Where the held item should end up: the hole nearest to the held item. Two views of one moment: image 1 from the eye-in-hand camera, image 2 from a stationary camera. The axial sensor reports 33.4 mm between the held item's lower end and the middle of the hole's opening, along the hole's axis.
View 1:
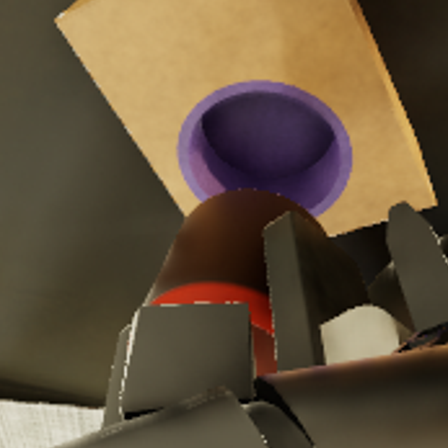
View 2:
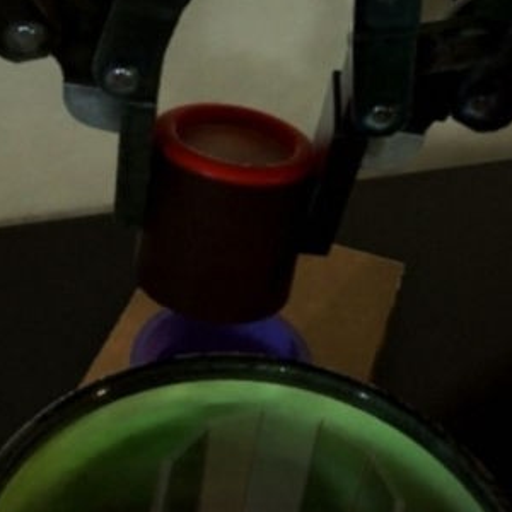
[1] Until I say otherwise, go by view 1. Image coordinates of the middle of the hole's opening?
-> (262, 160)
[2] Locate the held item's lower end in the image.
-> (254, 261)
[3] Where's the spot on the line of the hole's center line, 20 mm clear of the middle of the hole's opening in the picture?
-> (257, 202)
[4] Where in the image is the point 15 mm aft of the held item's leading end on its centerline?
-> (244, 298)
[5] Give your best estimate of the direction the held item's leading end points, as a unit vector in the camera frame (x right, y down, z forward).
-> [0.21, -0.33, 0.92]
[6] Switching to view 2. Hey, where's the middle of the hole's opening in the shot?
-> (221, 359)
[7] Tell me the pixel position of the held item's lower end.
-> (212, 279)
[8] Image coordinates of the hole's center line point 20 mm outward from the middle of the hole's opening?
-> (228, 305)
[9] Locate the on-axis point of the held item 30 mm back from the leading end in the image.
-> (233, 166)
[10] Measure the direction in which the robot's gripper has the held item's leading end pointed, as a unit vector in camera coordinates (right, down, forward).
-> [-0.17, 0.79, 0.59]
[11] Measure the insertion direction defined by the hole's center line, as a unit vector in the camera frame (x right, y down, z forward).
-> [-0.09, 0.68, 0.73]
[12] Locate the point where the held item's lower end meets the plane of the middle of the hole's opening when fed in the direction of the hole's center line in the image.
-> (203, 373)
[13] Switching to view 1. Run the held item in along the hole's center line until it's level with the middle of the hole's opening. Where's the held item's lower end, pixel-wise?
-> (263, 181)
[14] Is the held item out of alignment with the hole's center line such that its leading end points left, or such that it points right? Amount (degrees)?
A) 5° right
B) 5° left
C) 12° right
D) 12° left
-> A
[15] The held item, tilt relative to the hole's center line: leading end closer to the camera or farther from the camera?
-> farther
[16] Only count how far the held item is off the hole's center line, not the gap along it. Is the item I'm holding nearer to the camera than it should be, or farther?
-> It's farther than it should be.
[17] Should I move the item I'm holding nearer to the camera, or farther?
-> I should move it nearer.
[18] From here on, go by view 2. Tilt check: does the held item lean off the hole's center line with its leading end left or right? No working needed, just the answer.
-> left
